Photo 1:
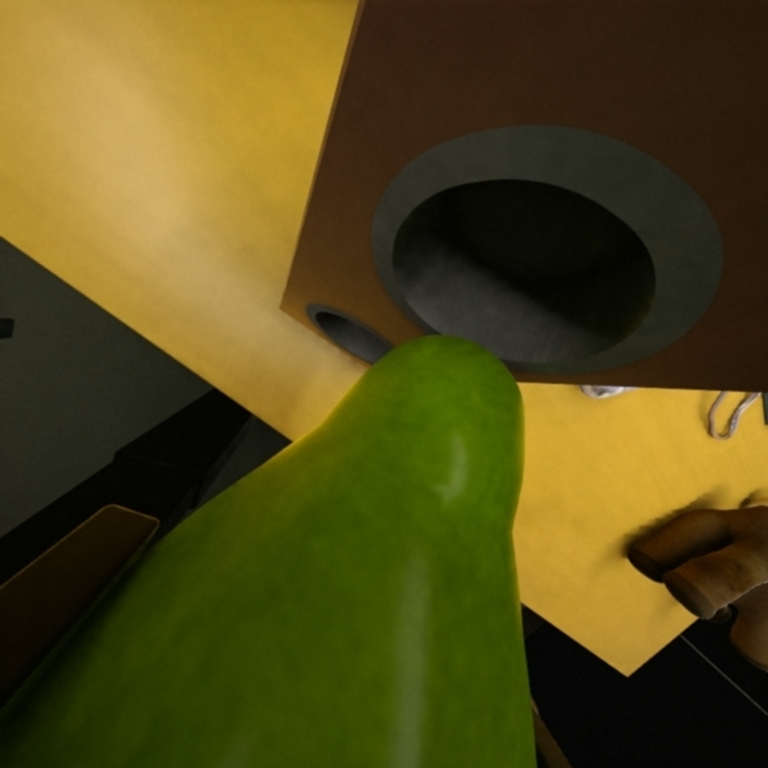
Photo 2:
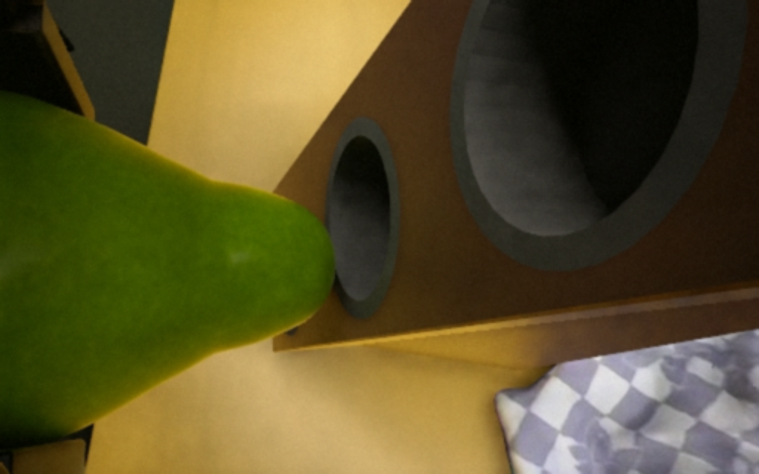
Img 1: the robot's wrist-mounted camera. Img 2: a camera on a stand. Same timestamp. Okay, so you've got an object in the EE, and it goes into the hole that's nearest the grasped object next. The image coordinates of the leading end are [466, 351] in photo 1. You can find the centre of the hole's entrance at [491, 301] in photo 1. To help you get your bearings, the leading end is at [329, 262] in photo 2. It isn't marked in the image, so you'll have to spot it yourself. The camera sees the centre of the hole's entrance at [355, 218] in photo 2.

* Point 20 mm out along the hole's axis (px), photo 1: [438, 408]
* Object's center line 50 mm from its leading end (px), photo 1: [349, 591]
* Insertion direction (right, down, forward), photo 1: [0.48, -0.86, 0.19]
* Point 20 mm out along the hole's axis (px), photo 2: [267, 217]
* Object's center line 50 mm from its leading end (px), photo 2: [92, 269]
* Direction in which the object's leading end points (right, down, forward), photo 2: [0.91, -0.01, 0.41]
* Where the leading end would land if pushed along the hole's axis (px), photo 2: [343, 262]
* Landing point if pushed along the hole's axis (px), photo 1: [473, 338]
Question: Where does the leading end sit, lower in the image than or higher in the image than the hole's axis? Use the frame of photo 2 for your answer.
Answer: Lower
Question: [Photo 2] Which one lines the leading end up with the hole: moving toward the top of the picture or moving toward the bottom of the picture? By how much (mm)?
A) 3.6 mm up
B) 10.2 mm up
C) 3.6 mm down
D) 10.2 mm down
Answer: B
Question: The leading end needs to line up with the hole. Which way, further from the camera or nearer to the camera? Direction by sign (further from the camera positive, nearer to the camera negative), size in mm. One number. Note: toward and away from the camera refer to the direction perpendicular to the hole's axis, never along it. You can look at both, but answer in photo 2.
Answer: -8.6
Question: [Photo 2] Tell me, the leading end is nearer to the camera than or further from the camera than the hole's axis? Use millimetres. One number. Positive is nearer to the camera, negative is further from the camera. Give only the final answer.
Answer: -8.6
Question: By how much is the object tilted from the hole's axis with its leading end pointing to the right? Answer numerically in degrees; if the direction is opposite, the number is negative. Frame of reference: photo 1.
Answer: 0
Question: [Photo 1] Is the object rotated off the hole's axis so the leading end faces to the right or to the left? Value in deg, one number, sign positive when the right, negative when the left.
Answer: 0
